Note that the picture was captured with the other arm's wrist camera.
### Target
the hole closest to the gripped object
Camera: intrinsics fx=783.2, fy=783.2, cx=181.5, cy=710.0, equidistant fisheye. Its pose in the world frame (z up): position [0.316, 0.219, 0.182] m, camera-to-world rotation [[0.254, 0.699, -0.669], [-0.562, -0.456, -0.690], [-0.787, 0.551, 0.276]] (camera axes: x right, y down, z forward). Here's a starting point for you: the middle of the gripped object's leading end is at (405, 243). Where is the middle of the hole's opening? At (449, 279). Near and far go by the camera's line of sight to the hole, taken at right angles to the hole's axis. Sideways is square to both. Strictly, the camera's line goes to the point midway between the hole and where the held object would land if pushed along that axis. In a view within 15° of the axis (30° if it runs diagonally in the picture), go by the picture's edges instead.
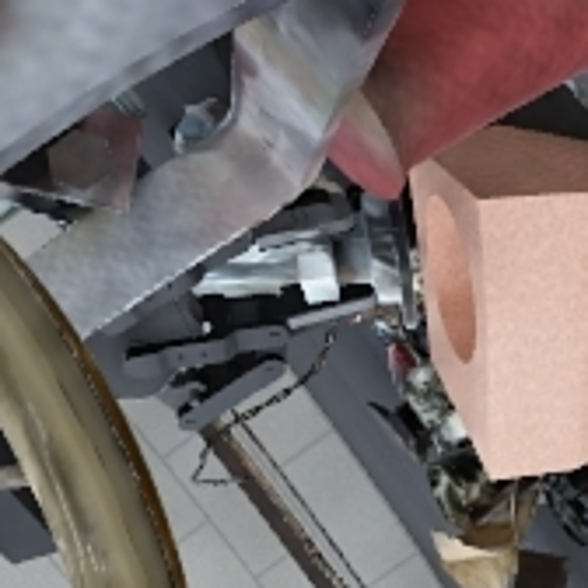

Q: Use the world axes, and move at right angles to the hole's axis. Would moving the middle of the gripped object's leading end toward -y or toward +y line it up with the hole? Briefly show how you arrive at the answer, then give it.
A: Move toward the bottom of the picture ≈ 17.4 mm, along [0.33, -0.85, 0.41]
Move away from the viewer ≈ 16.6 mm, along [-0.90, -0.41, -0.13]
y: 17.4 × -0.85 + 16.6 × -0.41 = -21.6 mm
Answer: -y
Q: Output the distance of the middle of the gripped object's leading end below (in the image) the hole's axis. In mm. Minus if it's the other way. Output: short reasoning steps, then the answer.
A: Leading end at (405, 243), hole at (449, 279)
Gap along the axis ≈ 18.7 mm
Pushed straight in, it lands at (450, 238)
Its miss has a component of 41.3 px toward the top of the picture
Scale that way ≈ 2.37 px/mm
Offset = 41.3 / 2.37 = 17.4 mm
Answer: -17.4
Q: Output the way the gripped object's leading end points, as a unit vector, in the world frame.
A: [0.42, -0.31, -0.85]
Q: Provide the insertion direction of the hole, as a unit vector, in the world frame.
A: [0.28, -0.33, -0.90]
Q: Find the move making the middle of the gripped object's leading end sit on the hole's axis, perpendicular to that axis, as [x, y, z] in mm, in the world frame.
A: [-9.2, -21.7, 5.0]
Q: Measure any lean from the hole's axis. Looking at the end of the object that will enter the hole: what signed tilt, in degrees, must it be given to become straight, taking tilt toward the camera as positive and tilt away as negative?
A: -8°
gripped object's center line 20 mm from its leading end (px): (355, 248)
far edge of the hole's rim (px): (432, 279)
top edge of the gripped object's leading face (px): (391, 160)
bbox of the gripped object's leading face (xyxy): [391, 159, 417, 327]
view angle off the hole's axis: 77°
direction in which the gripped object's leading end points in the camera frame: [0.95, -0.03, -0.31]
